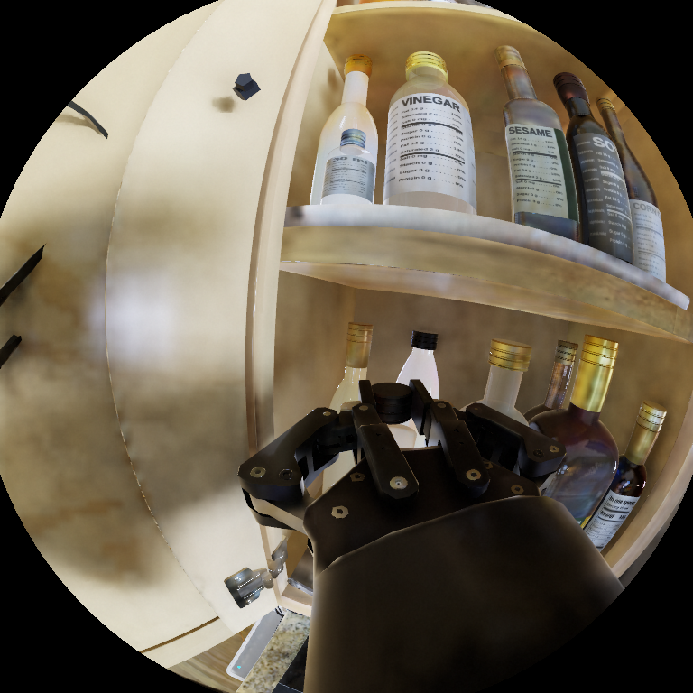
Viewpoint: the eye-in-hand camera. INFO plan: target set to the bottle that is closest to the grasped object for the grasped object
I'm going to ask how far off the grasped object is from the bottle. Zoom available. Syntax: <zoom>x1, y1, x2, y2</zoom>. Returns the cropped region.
<zoom>320, 370, 430, 480</zoom>
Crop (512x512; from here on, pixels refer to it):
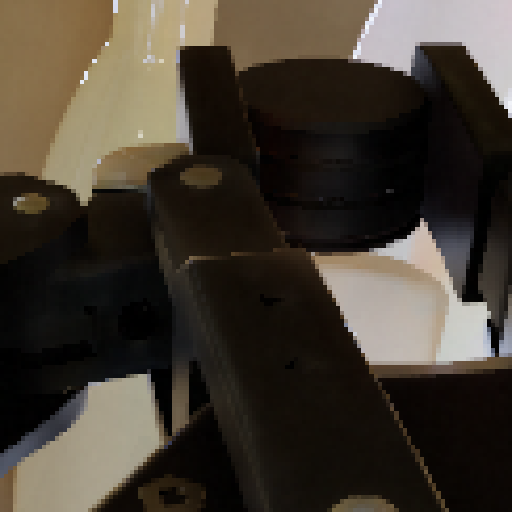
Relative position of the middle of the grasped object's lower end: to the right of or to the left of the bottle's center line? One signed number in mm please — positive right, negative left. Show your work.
Lower end at (321, 209), bottle at (367, 289)
Gap along the axis ≈ 12.3 mm
Pushed straight on, it lands at (308, 281)
Its miss has a component of 59.7 px left
Scale that way ≈ 6.65 px/mm
Offset = 59.7 / 6.65 = 9.0 mm
Final answer: -9.0
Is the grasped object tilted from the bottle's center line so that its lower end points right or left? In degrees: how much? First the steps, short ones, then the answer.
Lower end at (321, 209)
10 mm back along its center line: (325, 146)
If it were straight, that would be at (331, 146)
The difference has a component of 6.4 px left
At about 6.96 px/mm, that's 6.4 / 6.96 = 0.9 mm
Its top leans asin(0.9 / 10) = 5° that way, so its lower end points right
Final answer: Right, 5°
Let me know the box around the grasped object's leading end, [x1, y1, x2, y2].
[219, 168, 422, 256]
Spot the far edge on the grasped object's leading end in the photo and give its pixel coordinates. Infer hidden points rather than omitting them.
(330, 169)
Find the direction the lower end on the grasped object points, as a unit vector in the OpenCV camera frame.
[0.00, 0.98, 0.18]
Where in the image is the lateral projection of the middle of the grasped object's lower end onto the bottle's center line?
(381, 217)
